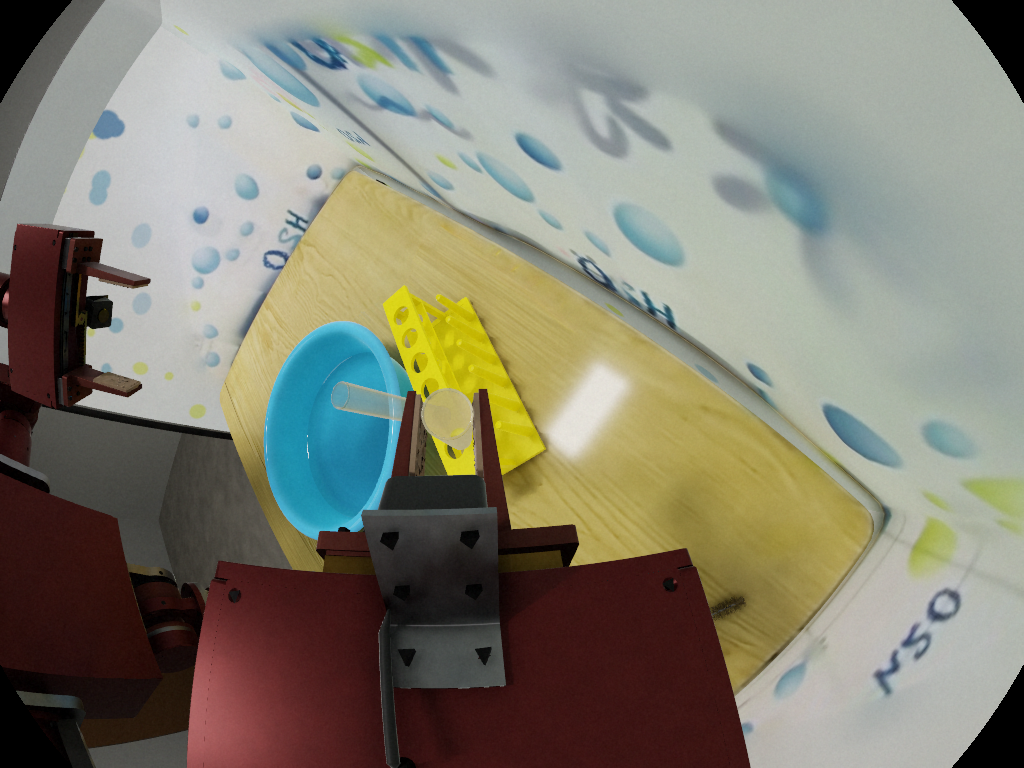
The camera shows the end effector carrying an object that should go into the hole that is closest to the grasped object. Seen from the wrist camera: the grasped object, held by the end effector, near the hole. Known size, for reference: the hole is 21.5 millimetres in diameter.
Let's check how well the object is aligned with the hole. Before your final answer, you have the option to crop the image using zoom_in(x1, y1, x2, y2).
zoom_in(390, 390, 510, 510)
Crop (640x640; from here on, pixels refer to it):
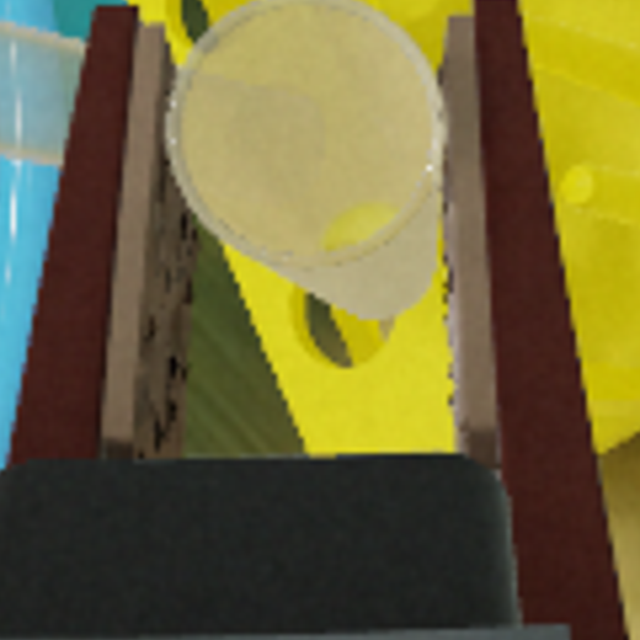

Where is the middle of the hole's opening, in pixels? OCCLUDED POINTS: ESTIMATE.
(342, 304)

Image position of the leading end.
(375, 260)

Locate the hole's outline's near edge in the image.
(397, 311)

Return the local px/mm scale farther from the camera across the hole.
4.9

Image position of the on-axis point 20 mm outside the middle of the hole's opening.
(273, 297)

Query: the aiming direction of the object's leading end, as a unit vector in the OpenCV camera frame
[-0.10, 0.18, 0.98]

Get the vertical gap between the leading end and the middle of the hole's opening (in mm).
10

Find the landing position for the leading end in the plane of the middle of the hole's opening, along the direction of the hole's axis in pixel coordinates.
(407, 264)

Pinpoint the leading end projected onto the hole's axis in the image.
(310, 301)

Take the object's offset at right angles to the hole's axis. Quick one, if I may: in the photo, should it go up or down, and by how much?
Down, 8 mm

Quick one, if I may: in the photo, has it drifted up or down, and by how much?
Up, 8 mm

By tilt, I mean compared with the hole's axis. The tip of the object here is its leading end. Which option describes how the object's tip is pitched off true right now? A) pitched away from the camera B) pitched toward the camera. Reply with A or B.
A

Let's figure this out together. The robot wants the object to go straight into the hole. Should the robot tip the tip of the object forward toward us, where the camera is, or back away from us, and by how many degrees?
Forward toward us, 31 degrees.

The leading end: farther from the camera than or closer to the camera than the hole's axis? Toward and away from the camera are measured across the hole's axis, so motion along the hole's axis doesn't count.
closer

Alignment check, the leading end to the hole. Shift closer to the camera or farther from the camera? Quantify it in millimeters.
12 mm farther

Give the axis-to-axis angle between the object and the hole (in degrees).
31
